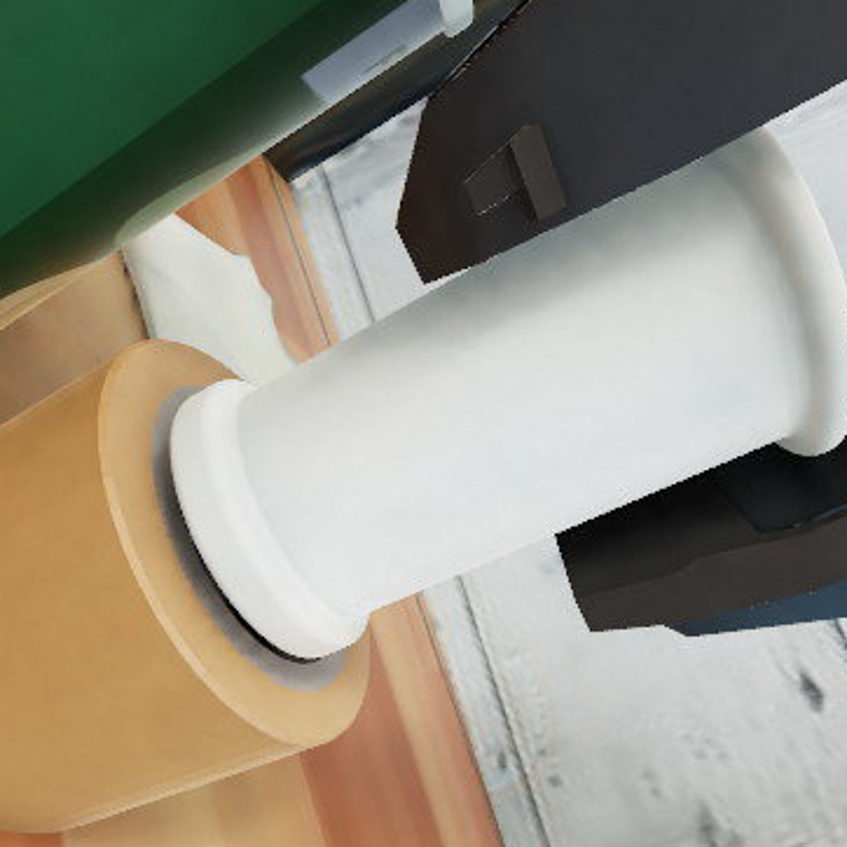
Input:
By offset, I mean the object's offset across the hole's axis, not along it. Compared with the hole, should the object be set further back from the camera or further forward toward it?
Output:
Further back

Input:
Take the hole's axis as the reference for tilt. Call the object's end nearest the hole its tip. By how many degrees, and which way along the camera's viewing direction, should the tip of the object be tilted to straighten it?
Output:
2° away from the camera

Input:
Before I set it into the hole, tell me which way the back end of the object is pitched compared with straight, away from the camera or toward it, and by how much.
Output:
Away from the camera by 2°

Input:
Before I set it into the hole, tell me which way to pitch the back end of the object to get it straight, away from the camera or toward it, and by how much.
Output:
Toward the camera by 2°
